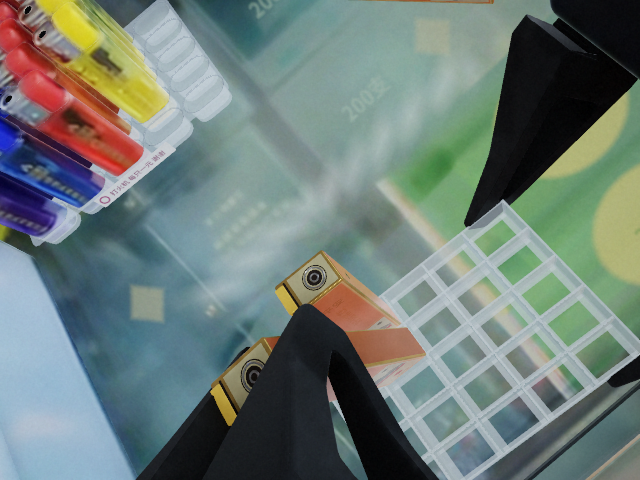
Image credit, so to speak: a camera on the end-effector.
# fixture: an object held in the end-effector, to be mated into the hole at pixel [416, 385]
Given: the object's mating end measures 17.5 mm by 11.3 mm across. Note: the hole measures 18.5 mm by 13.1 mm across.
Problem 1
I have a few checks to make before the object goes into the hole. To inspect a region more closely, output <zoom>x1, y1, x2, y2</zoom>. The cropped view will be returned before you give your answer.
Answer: <zoom>320, 290, 480, 450</zoom>
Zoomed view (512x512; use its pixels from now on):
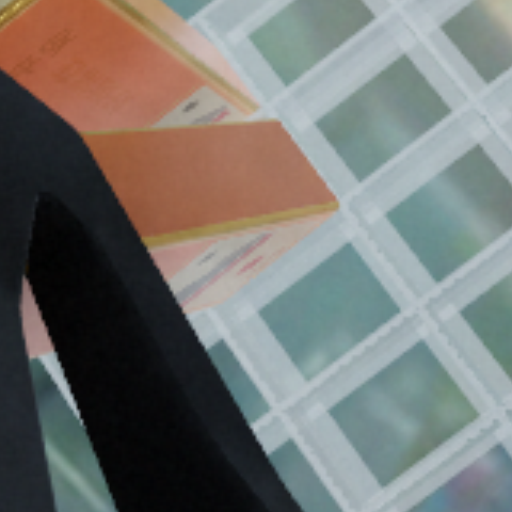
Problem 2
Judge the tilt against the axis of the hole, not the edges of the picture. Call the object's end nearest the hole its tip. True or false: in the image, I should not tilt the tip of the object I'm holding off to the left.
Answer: False
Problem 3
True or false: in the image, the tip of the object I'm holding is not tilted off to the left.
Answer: True
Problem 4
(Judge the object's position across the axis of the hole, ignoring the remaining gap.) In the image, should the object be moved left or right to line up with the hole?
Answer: Right
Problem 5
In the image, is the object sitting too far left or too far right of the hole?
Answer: Left
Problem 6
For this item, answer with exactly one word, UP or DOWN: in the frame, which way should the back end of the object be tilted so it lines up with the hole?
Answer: UP
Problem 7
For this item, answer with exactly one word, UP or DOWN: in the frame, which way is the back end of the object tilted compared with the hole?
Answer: DOWN
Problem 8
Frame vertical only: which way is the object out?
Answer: Toward the top
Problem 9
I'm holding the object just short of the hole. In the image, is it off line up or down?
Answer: up
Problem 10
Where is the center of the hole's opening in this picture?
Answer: (308, 305)
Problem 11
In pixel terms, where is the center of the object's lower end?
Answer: (248, 211)
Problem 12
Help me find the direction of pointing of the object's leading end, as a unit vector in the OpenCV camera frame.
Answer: [0.50, 0.11, 0.86]
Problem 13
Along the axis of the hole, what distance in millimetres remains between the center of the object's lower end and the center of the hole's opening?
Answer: Unclear when looking along the axis: roughly 21 to 44 mm. A look from the side would settle it.
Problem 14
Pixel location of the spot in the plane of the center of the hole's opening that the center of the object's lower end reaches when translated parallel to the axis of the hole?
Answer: (295, 237)
